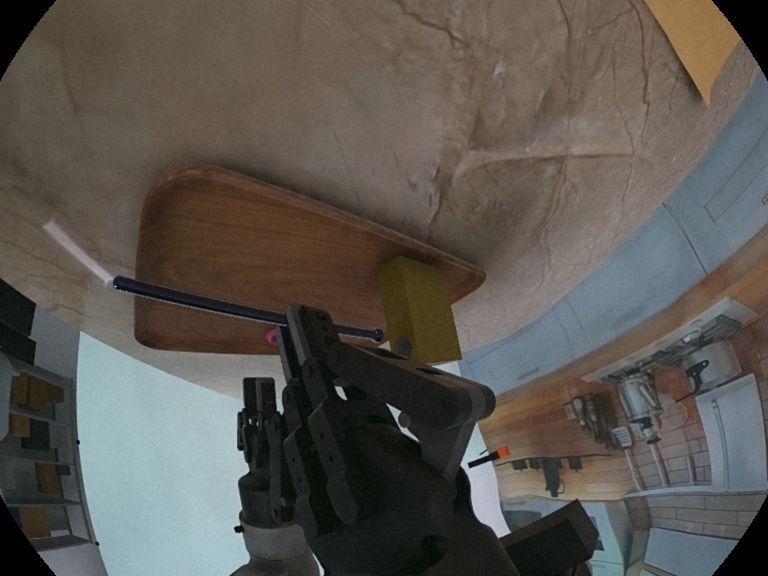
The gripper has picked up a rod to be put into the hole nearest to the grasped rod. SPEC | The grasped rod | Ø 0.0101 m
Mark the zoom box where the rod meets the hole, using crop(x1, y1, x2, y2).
crop(330, 300, 430, 400)
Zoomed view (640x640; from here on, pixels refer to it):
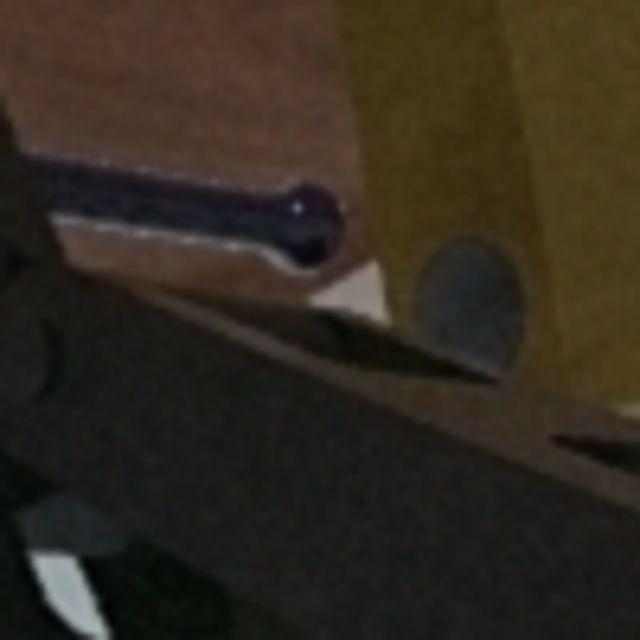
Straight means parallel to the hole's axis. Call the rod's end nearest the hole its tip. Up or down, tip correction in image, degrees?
Up 5°
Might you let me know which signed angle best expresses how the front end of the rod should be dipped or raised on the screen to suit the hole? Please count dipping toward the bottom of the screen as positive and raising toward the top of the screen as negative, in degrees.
-5°
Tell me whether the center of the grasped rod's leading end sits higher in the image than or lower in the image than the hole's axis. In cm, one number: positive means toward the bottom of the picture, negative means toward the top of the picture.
-0.86
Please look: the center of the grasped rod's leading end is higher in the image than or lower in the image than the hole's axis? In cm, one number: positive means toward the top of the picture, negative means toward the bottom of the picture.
+0.86
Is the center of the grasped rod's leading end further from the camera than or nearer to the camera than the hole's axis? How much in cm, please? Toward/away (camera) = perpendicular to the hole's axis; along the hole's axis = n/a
1.02 cm further
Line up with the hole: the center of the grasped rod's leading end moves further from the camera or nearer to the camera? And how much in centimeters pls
1.02 cm nearer
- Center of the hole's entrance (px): (468, 312)
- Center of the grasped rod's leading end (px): (329, 230)
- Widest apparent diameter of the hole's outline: 137 px
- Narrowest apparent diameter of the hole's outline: 106 px
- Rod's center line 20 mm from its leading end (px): (191, 209)
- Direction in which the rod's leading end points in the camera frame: [0.67, 0.22, 0.71]
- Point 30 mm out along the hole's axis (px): (267, 315)
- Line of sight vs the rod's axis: 44°
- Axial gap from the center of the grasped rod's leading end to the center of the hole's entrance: 1.10 cm
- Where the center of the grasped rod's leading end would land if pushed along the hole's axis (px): (398, 233)
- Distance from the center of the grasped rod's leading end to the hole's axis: 1.34 cm
